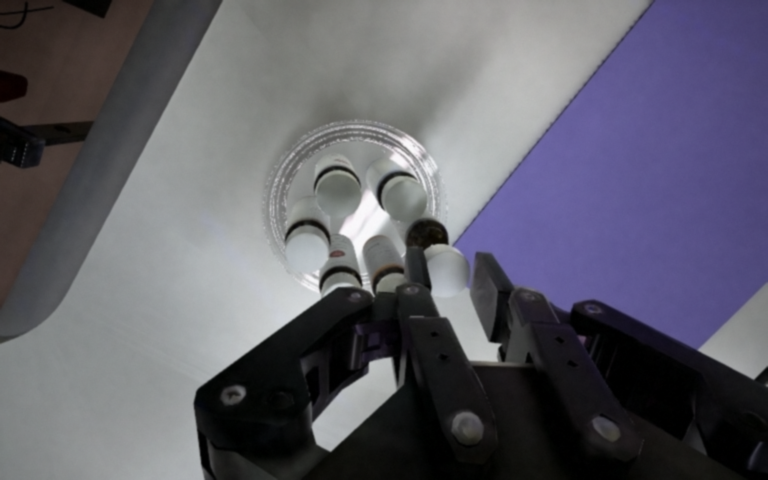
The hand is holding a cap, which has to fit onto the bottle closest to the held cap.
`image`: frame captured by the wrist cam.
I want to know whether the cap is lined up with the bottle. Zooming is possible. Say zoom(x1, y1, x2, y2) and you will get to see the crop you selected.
zoom(380, 190, 480, 290)
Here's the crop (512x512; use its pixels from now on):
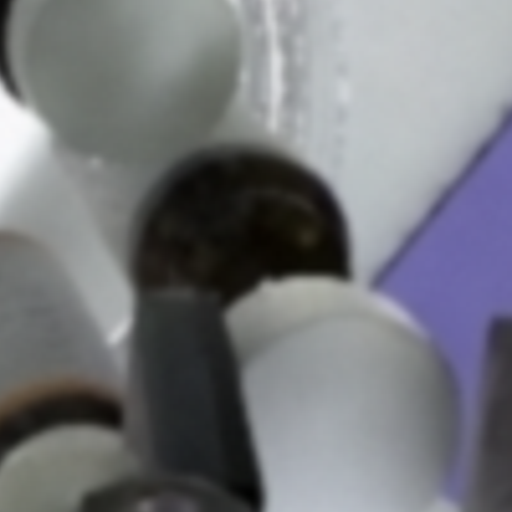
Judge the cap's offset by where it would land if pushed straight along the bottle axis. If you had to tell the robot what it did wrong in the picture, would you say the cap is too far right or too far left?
I'd say it's too far left.
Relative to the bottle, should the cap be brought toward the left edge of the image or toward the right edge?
It should be brought toward the right edge.
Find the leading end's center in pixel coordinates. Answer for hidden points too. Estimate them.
(304, 386)
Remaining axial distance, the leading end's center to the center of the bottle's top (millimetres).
27 mm
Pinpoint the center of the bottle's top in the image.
(267, 290)
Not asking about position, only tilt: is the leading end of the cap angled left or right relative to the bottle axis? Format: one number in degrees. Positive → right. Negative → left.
2.9
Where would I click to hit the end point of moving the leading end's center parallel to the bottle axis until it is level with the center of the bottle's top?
(229, 286)
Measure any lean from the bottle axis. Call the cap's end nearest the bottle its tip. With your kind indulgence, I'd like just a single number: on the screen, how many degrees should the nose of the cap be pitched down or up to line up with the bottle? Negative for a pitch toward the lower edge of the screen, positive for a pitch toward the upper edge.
+5.7°
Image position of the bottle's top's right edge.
(353, 285)
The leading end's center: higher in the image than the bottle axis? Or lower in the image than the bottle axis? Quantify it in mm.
Higher, 1 mm
